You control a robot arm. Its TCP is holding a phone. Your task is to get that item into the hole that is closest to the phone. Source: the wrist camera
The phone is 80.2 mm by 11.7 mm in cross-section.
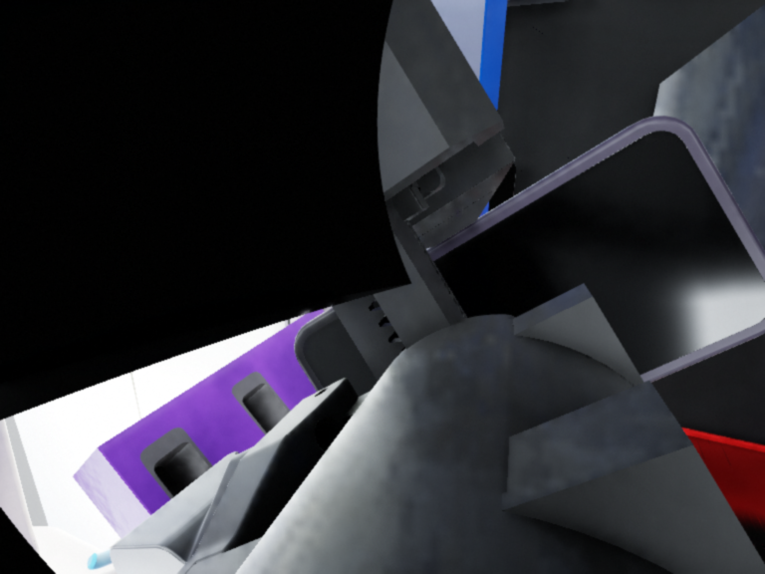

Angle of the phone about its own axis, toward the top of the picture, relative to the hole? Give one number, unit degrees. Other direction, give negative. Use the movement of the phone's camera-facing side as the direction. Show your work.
Across its leading end, its midline runs from x=295, y=349 to x=376, y=477
Matched to the hole, that would run from x=295, y=349 to x=376, y=478
So it's rolled about 0°
Final answer: 0

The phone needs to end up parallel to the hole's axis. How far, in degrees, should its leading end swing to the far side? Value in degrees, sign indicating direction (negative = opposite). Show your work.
Leading end at x=336, y=413
50 mm back along its center line: x=435, y=362
If it were straight, that would be at x=415, y=358
The difference has a component of 18.0 px to the far side
At about 1.39 px/mm, that's 18.0 / 1.39 = 12.9 mm
Its rear end leans asin(12.9 / 50) = 15° that way, so its leading end points to the near side
Final answer: 15

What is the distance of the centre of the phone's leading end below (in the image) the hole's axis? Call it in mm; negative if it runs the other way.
-10.6

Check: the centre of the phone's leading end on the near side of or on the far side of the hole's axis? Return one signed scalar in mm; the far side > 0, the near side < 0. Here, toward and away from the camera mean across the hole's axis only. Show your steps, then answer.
Leading end at x=336, y=413, hole at x=309, y=460
Gap along the axis ≈ 33.6 mm
Pushed straight in, it lands at x=293, y=443
Its miss has a component of 5.0 px to the near side
Scale that way ≈ 1.75 px/mm
Offset = 5.0 / 1.75 = 2.9 mm
Final answer: -2.9

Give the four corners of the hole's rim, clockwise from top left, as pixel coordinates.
x=239, y=399, x=263, y=381, x=375, y=518, x=358, y=547

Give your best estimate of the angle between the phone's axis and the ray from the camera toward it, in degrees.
60

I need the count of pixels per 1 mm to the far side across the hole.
1.7

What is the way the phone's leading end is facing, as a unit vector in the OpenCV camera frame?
[-0.82, 0.49, 0.30]

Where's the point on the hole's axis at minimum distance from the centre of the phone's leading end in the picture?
x=353, y=432
